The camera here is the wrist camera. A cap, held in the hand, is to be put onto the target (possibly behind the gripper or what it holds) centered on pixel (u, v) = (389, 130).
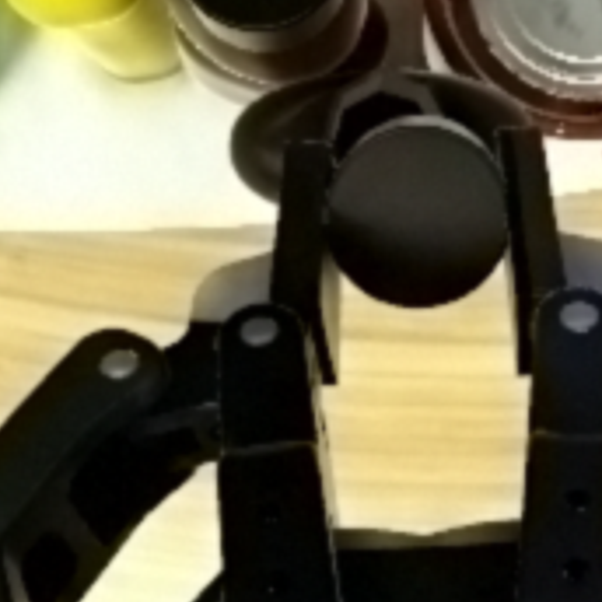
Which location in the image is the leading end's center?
x=419, y=197

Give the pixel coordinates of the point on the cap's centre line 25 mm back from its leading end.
x=417, y=214

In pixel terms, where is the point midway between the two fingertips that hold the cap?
x=417, y=172

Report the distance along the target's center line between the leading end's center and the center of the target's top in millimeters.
Hard to tell from nearly end-on: about 0 to 12 mm. A side view would help.

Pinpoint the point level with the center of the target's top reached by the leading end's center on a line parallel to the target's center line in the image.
x=416, y=198

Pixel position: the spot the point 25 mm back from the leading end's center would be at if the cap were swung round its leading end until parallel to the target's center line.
x=430, y=191

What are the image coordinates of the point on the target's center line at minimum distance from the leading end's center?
x=391, y=126

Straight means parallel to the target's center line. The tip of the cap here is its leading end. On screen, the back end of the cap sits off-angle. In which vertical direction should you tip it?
Up

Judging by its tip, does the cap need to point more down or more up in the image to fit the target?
down

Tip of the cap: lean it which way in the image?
Left

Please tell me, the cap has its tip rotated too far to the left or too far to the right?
Too far to the right.

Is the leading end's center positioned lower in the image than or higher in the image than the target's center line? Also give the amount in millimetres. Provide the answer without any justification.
lower, 13 mm

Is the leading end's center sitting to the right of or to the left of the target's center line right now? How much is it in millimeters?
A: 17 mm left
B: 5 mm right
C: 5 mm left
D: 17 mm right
B

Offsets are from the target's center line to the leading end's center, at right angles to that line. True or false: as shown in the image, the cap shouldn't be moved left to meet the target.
False
